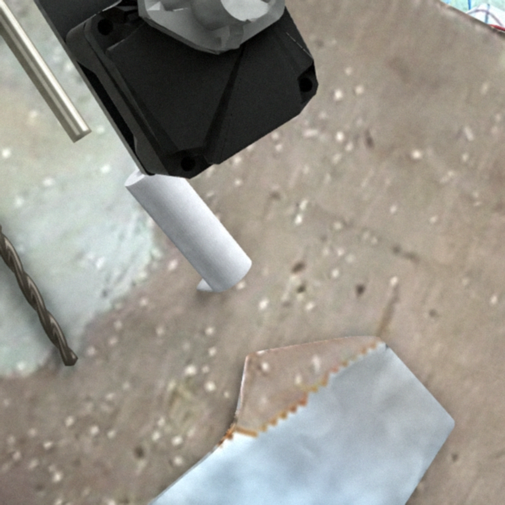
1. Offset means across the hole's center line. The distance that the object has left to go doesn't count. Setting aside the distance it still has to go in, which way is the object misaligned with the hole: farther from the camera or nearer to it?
Nearer
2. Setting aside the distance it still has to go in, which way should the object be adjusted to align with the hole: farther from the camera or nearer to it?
Farther
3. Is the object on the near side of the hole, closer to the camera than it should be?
Yes
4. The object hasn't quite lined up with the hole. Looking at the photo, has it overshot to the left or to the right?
It has overshot to the left.
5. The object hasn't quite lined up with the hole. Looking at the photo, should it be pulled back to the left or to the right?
It should be pulled back to the right.
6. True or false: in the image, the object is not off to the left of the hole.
False
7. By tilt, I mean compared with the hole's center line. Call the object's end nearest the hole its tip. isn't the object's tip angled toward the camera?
yes
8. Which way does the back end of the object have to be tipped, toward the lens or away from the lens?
Toward the lens
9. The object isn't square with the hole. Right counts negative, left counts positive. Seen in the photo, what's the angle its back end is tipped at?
-6°
